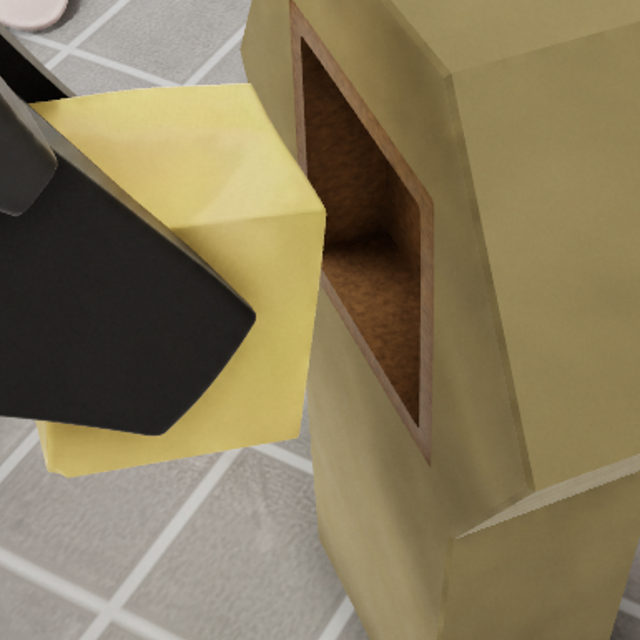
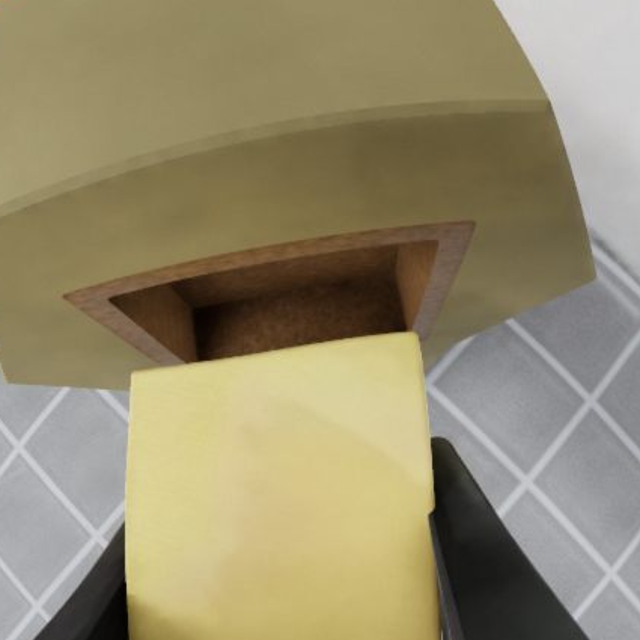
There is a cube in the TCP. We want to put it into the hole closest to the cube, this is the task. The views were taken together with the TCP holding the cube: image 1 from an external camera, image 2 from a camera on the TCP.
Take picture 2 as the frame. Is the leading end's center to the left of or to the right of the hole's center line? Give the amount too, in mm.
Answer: 0.5 mm left
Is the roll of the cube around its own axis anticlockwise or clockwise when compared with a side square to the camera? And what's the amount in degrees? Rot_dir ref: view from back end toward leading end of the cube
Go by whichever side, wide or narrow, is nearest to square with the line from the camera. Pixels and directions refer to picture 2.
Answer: 12 degrees anticlockwise
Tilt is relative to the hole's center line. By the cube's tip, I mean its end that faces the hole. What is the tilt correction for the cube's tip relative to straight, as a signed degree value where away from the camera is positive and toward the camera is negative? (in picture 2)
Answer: -8°
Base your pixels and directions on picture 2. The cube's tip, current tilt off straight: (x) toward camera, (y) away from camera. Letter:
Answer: y
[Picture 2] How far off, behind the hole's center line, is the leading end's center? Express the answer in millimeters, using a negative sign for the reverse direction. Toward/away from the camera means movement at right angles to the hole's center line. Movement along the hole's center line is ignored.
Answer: 0.2
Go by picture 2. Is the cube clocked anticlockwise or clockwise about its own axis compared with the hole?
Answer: anticlockwise
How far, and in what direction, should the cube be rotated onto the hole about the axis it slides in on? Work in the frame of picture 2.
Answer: 7 degrees clockwise
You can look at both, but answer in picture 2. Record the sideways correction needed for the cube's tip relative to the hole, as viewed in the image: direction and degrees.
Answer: Left, 6°
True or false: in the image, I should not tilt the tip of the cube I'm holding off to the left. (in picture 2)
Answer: False
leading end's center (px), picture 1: [281, 254]
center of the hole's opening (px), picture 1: [359, 232]
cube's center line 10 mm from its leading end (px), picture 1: [209, 262]
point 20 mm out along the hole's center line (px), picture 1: [223, 273]
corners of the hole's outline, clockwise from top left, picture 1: [299, 33], [423, 204], [419, 429], [311, 253]
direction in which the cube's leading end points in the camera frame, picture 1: [0.95, -0.11, 0.30]
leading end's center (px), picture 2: [301, 395]
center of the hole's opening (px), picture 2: [291, 318]
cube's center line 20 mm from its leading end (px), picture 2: [308, 538]
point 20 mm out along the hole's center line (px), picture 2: [313, 454]
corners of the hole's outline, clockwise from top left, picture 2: [104, 298], [448, 233], [408, 337], [197, 373]
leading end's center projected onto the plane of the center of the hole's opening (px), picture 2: [288, 319]
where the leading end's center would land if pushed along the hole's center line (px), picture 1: [358, 231]
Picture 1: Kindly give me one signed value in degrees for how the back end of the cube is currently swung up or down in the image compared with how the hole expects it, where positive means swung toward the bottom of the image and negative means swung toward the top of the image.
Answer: -10°
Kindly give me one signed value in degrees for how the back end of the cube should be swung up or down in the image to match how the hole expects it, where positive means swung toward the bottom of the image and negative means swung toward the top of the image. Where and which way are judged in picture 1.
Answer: +10°
